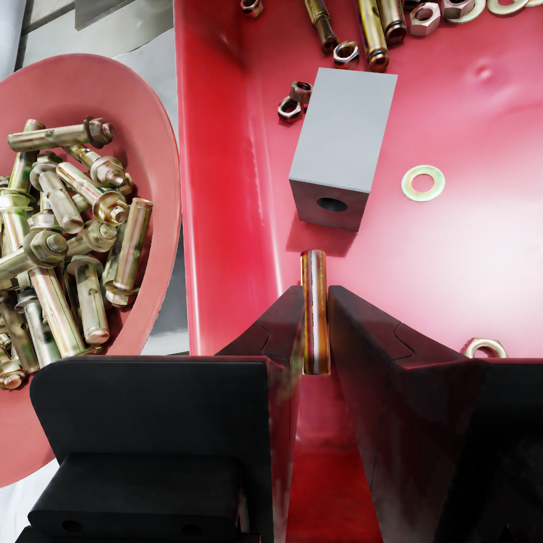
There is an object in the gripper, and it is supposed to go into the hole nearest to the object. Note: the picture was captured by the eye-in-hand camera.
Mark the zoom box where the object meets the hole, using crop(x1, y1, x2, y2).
crop(250, 150, 430, 330)
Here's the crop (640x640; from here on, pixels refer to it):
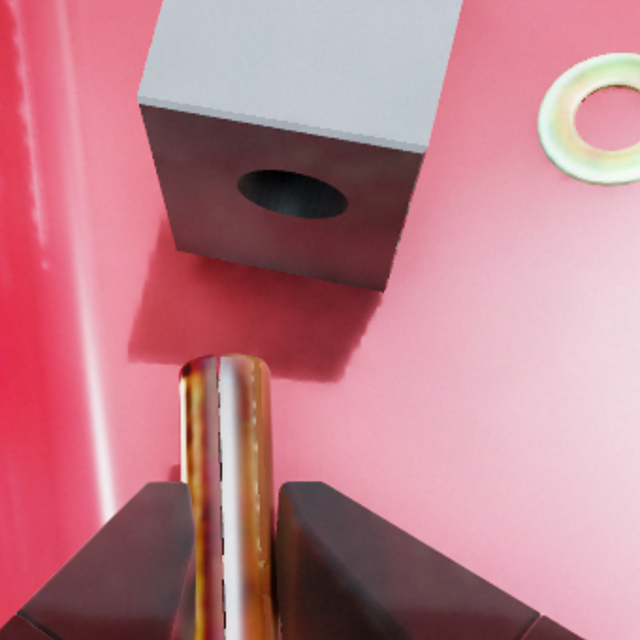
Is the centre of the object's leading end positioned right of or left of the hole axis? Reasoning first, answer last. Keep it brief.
Leading end at [224, 368], hole at [291, 195]
Gap along the axis ≈ 17.9 mm
Pushed straight in, it lands at [265, 208]
Its miss has a component of 22.4 px left
Scale that way ≈ 9.73 px/mm
Offset = 22.4 / 9.73 = 2.3 mm
So: left
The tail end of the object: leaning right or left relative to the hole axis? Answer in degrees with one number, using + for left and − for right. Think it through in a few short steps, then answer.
Leading end at [224, 368]
20 mm back along its center line: [229, 559]
If it were straight, that would be at [175, 556]
The difference has a component of 52.4 px right
At about 10.1 px/mm, that's 52.4 / 10.1 = 5.2 mm
Its tail end leans asin(5.2 / 20) = 15° that way, so its leading end points left
So: -15
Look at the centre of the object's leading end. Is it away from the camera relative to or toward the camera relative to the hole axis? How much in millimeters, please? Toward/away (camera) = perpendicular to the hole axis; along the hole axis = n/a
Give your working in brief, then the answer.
Leading end at [224, 368], hole at [291, 195]
Gap along the axis ≈ 17.9 mm
Pushed straight in, it lands at [265, 208]
Its miss has a component of 18.3 px away from the camera
Scale that way ≈ 3.63 px/mm
Offset = 18.3 / 3.63 = 5.0 mm
So: away, 5.0 mm
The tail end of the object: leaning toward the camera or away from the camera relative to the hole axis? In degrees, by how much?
toward, 8°
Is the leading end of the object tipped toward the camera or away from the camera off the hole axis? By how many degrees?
away, 8°
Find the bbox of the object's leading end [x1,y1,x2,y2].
[179, 352, 269, 384]
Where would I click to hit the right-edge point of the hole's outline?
[347, 207]
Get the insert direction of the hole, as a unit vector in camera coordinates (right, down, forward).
[0.26, -0.96, 0.14]
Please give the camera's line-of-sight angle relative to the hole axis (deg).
68°
